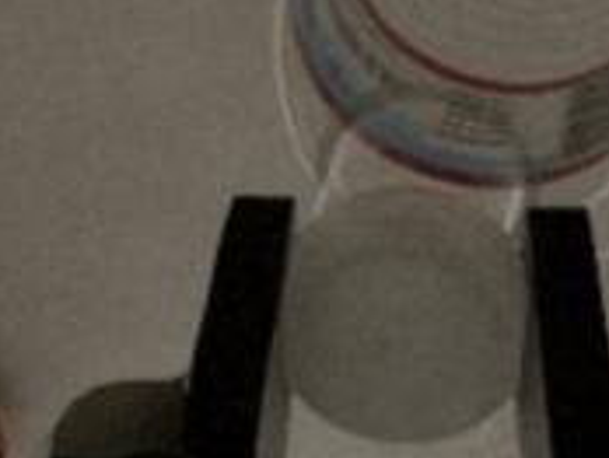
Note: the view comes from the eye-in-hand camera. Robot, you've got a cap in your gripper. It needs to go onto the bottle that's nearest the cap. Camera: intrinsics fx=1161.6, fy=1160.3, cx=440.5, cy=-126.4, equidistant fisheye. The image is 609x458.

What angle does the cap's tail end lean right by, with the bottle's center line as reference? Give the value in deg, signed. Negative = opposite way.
7

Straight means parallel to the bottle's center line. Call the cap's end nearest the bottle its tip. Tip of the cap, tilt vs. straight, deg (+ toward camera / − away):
-15°

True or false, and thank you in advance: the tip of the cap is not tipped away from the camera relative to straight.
False

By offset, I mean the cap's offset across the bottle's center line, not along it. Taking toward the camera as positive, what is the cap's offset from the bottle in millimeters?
-6 mm

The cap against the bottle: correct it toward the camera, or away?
toward the camera
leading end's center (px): [404, 297]
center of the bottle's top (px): [409, 232]
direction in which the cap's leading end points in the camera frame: [-0.03, -0.11, 0.99]
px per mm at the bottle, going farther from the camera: 6.8
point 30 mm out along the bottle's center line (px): [349, 414]
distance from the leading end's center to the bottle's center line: 6 mm
